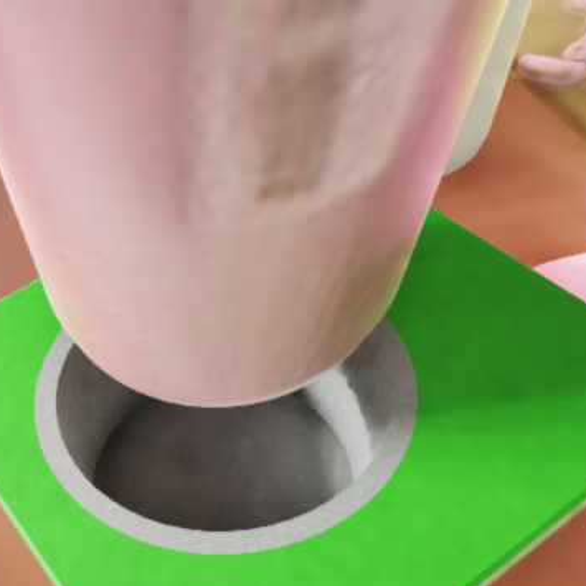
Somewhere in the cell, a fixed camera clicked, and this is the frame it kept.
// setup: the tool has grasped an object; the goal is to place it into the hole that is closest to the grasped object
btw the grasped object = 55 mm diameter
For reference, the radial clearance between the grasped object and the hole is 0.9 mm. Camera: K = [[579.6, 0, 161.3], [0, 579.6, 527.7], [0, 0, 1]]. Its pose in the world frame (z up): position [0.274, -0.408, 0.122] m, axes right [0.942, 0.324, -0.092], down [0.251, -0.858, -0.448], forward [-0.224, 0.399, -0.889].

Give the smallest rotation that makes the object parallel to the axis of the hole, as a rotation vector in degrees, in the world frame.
[-10, -3, 0]
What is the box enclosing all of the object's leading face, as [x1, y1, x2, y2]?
[57, 136, 388, 412]
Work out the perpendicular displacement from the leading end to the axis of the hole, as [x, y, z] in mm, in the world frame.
[3.9, -12.8, 0.0]
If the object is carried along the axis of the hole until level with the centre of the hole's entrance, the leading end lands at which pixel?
[219, 324]
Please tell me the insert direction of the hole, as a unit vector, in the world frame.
[0.00, 0.00, -1.00]
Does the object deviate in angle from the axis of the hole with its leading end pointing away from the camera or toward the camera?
away
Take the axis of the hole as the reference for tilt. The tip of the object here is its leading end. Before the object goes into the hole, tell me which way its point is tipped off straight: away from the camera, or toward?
Away
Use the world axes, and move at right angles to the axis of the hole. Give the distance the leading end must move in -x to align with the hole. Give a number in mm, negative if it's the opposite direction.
-3.9
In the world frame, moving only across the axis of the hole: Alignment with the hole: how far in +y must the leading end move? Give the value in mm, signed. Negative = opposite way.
-12.8
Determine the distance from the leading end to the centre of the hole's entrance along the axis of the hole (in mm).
13.0 mm
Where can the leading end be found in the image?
[218, 263]
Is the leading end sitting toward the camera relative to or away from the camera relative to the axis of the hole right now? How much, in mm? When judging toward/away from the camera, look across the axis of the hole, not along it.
away, 13.4 mm
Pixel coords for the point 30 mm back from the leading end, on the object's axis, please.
[218, 71]
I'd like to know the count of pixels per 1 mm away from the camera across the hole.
4.6
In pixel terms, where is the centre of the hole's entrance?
[219, 382]
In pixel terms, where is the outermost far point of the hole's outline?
[219, 266]
